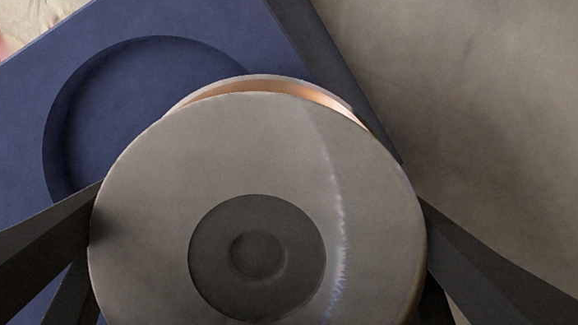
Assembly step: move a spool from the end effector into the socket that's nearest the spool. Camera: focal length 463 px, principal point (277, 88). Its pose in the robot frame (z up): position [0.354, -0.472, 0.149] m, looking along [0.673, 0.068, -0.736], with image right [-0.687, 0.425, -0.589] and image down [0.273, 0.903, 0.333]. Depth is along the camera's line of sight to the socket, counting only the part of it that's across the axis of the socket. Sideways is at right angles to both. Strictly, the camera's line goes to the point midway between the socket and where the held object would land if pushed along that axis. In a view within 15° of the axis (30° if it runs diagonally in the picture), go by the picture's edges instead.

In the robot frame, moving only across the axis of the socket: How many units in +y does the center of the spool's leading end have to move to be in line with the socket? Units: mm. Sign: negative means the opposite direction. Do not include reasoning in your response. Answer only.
-20.9

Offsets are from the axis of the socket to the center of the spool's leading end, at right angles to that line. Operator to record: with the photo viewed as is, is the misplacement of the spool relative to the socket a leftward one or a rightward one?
Rightward

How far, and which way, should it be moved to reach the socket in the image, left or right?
30.6 mm left

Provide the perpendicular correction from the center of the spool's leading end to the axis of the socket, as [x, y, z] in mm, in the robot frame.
[17.7, -20.9, 15.1]

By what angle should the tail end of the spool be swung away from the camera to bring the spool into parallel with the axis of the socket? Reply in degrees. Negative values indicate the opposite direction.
-5

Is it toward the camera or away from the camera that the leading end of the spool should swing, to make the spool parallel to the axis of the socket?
Away

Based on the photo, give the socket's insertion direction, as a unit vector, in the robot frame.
[0.65, 0.00, -0.76]
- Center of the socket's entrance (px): (163, 156)
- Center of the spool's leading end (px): (262, 206)
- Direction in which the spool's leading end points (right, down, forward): [0.02, -0.16, 0.99]
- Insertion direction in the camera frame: [0.00, -0.08, 1.00]
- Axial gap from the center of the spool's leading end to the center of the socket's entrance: 17.1 mm
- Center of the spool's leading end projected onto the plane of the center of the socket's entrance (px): (264, 187)
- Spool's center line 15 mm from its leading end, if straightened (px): (260, 228)
